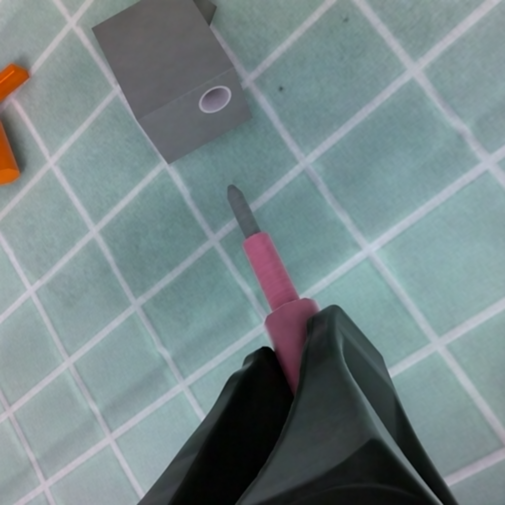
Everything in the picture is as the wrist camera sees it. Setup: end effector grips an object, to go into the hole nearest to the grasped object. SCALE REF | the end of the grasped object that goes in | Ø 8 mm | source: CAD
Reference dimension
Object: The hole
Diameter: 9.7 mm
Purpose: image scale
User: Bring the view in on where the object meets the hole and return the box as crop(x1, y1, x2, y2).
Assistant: crop(50, 40, 310, 300)
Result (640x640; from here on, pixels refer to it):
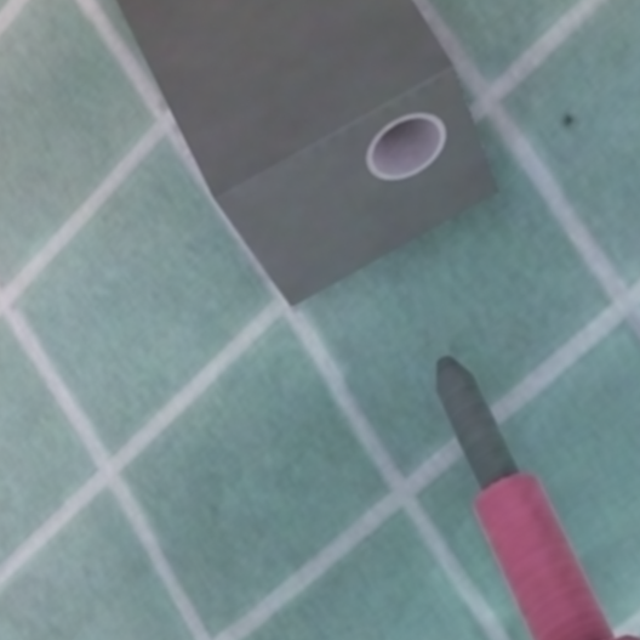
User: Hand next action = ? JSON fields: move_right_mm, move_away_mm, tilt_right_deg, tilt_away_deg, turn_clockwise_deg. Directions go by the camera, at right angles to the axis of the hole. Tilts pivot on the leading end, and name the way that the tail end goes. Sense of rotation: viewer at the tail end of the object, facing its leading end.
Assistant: {"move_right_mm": 9.0, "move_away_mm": 6.1, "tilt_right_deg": 3, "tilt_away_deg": 2, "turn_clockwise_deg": 0}
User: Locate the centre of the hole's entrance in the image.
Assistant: (406, 147)
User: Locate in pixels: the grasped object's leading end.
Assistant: (443, 359)
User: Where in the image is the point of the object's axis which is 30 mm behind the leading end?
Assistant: (543, 573)
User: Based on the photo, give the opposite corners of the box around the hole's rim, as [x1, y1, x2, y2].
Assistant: [372, 118, 439, 175]
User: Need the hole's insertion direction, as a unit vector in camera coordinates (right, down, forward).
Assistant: [-0.43, -0.80, 0.41]
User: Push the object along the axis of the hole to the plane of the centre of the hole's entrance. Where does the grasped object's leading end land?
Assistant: (330, 155)
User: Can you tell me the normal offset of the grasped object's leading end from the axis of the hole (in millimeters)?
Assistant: 11 mm
